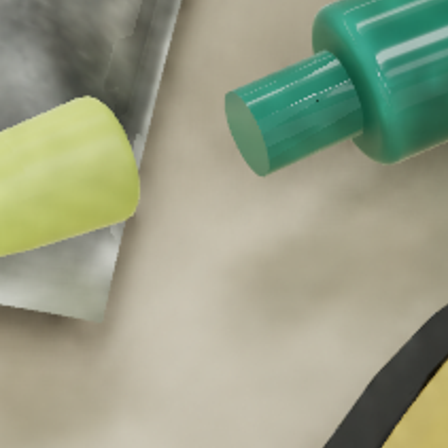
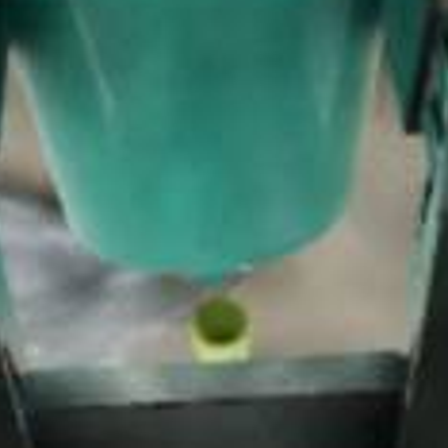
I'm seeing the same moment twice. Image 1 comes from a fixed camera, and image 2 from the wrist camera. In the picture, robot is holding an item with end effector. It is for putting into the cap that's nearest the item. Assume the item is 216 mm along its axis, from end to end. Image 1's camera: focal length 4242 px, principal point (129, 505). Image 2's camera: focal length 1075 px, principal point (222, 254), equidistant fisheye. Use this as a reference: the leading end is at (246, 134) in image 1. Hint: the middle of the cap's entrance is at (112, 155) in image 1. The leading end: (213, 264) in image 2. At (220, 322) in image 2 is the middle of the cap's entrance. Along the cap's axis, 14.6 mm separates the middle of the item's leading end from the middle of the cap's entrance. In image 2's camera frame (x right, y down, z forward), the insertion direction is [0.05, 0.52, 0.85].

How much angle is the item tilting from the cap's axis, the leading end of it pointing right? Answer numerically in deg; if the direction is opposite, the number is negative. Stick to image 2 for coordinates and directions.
-0.8

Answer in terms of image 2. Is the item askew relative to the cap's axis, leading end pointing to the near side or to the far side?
Far side

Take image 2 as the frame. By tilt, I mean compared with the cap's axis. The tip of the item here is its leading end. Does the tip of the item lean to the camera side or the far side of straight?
It leans to the far side, by 6.0°.

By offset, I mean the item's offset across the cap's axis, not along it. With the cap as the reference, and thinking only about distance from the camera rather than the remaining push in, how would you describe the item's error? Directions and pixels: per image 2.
Further from the camera than the target

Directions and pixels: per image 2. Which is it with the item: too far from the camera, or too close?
Too far from the camera, 4.1 mm.
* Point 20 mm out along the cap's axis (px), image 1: (301, 86)
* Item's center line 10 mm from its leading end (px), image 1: (339, 93)
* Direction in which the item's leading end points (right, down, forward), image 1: [-0.88, 0.40, -0.24]
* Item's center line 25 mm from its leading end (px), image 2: (208, 199)
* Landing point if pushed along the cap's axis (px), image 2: (217, 303)
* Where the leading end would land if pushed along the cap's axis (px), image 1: (108, 184)

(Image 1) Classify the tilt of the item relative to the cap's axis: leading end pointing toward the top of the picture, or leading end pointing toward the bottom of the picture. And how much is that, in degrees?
3.2° down

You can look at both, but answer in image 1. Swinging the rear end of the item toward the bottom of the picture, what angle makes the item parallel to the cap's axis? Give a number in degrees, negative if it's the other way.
3.2

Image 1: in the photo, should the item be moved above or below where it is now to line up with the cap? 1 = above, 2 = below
1
